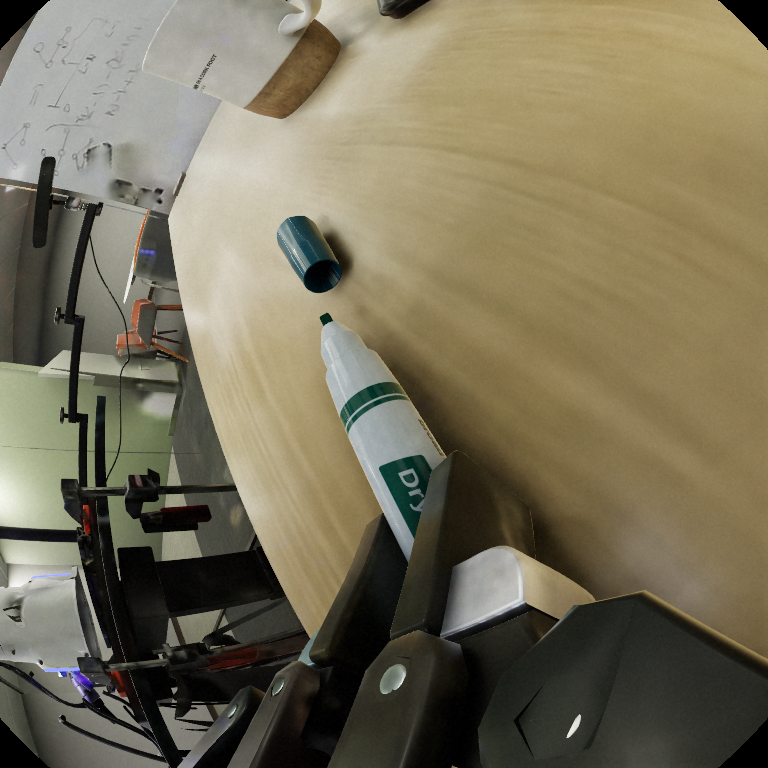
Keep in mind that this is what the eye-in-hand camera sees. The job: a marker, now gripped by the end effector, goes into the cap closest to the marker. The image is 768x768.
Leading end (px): x=324, y=316
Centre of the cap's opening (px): x=322, y=276
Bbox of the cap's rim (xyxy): [304, 260, 340, 292]
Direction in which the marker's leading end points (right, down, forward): [-0.43, -0.72, 0.54]
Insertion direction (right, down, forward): [-0.44, -0.73, 0.53]
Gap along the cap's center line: 16 mm
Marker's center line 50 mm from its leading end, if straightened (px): x=398, y=449
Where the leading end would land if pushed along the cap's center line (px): x=310, y=288
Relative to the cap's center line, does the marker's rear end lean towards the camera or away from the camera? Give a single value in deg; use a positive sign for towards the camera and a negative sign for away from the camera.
1
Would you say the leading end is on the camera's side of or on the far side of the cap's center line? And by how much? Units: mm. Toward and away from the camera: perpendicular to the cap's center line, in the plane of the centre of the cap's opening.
Far side, 2 mm
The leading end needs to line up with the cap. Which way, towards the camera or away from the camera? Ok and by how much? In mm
Towards, 2 mm
